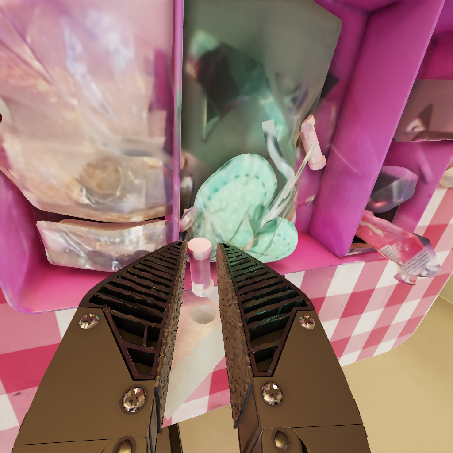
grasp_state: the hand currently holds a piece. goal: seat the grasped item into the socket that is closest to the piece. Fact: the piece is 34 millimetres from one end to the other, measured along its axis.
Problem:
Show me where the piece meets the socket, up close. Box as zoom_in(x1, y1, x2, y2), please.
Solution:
zoom_in(130, 200, 290, 360)
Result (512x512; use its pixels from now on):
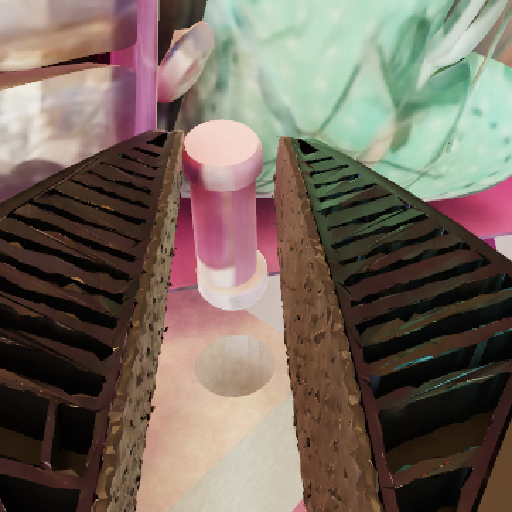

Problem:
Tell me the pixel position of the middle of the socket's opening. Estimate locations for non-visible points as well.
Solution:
[234, 364]

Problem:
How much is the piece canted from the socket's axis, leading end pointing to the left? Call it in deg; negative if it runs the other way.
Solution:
+1.0

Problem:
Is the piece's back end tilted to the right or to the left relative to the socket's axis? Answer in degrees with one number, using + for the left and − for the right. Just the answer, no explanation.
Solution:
-1.0

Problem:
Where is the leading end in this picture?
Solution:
[232, 285]

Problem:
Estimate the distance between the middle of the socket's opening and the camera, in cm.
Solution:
15.5 cm

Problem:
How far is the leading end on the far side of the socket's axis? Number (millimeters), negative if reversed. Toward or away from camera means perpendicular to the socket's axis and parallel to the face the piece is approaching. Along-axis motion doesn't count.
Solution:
0

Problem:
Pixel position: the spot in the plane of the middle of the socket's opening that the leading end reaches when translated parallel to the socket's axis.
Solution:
[235, 363]

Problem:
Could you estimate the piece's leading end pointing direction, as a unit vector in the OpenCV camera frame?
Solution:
[-0.05, 0.82, 0.57]

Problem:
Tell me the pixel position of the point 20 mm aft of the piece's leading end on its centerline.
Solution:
[232, 204]

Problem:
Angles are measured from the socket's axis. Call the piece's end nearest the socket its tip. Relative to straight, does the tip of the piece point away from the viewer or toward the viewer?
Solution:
away

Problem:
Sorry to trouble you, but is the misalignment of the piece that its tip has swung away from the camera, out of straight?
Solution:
Yes
